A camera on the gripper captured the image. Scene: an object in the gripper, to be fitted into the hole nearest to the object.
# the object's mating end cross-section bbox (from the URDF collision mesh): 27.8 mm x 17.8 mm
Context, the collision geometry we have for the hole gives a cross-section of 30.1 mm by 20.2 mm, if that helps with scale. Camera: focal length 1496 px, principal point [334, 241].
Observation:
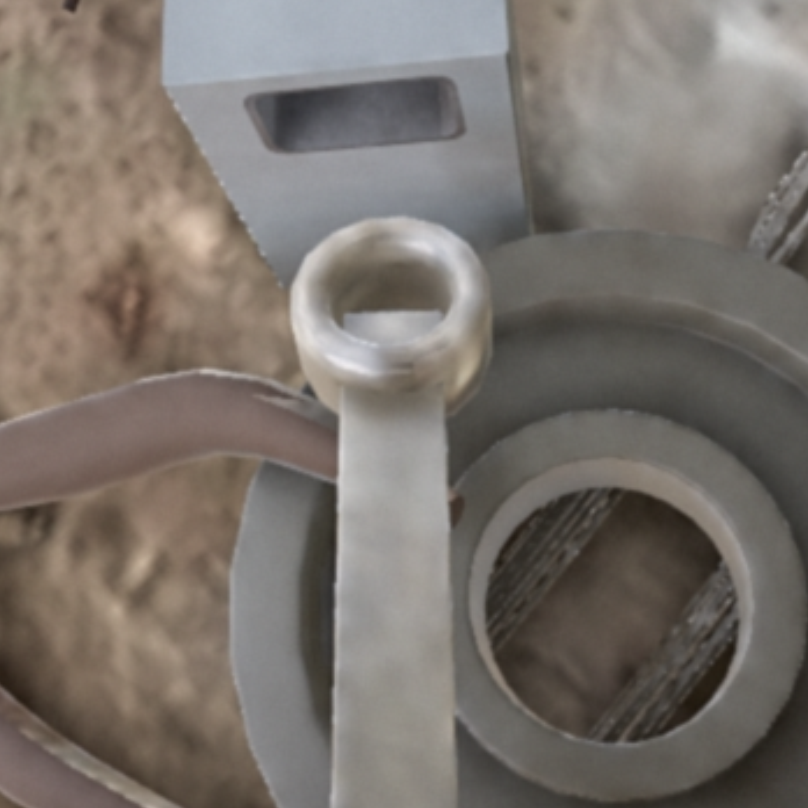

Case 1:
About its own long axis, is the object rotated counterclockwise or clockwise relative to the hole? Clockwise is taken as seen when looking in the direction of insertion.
clockwise

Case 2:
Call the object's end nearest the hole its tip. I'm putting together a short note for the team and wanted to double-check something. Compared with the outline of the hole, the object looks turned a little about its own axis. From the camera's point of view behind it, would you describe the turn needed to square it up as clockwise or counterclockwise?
Counterclockwise

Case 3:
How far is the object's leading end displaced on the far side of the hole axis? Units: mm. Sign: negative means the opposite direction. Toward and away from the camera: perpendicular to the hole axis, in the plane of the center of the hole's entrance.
-6

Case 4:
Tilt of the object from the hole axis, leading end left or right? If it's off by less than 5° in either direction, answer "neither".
neither

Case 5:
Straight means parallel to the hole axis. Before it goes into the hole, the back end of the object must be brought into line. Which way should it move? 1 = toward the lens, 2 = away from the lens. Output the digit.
2

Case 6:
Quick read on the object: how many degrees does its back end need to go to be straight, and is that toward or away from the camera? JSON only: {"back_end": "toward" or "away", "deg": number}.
{"back_end": "away", "deg": 16.7}
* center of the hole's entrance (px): [357, 117]
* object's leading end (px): [390, 246]
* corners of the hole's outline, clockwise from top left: [249, 96], [445, 77], [457, 136], [276, 152]
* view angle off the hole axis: 63.1°
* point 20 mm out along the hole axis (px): [359, 234]
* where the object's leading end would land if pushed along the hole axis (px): [385, 98]
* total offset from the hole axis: 7 mm
